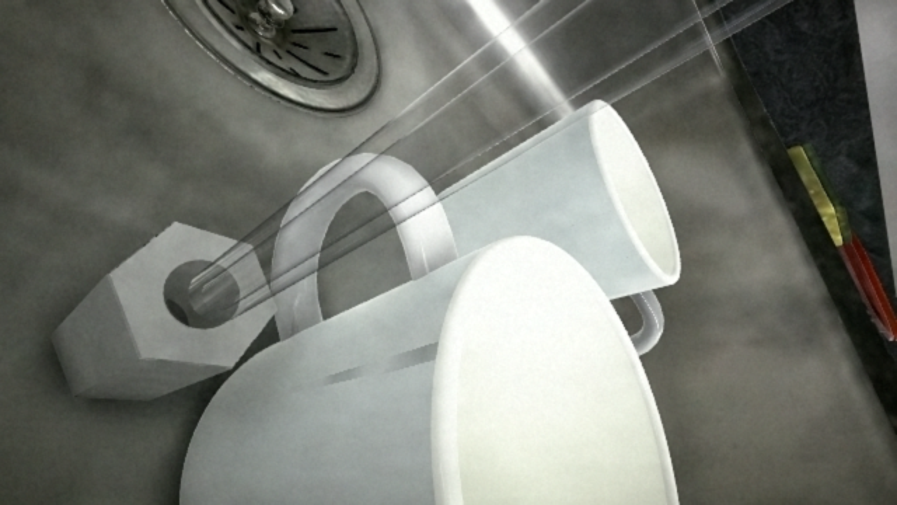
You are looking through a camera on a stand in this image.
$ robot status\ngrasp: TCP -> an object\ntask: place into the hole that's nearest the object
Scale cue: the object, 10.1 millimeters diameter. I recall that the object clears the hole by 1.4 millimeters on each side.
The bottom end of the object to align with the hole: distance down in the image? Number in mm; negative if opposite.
-0.1

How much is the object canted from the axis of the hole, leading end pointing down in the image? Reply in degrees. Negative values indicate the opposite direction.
+1
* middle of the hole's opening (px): (204, 293)
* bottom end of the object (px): (219, 294)
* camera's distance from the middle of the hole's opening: 9.0 cm
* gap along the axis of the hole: 2.0 mm
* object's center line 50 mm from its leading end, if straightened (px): (409, 174)
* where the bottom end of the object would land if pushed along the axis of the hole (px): (214, 297)
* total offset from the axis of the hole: 1.9 mm
